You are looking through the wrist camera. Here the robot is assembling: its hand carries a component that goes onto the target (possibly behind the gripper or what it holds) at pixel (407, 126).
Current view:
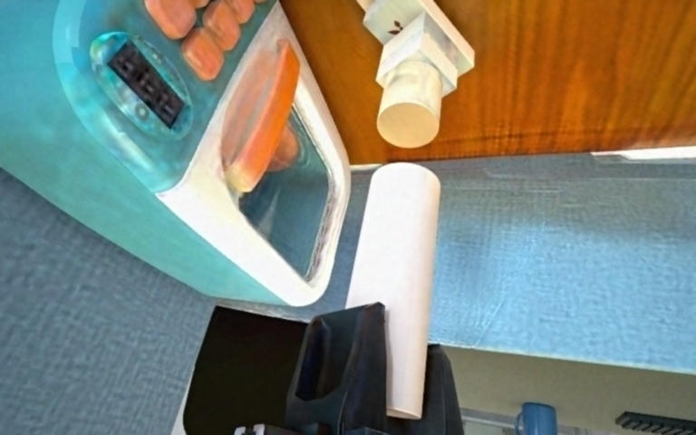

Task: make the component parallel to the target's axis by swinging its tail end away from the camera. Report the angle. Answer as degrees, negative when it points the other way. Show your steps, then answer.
Leading end at (405, 184)
50 mm back along its center line: (389, 293)
If it were straight, that would be at (389, 292)
The difference has a component of 1.0 px away from the camera
At about 1.01 px/mm, that's 1.0 / 1.01 = 1.0 mm
Its tail end leans asin(1.0 / 50) = 1° that way, so its leading end points toward the camera
Answer: -1
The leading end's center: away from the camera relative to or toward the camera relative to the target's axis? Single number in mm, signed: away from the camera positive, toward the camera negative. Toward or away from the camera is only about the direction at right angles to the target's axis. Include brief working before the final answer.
Leading end at (405, 184), target at (407, 126)
Gap along the axis ≈ 33.4 mm
Pushed straight on, it lands at (413, 129)
Its miss has a component of 2.4 px away from the camera
Scale that way ≈ 1.55 px/mm
Offset = 2.4 / 1.55 = 1.5 mm
Answer: 1.5
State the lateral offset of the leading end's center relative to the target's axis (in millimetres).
3.4
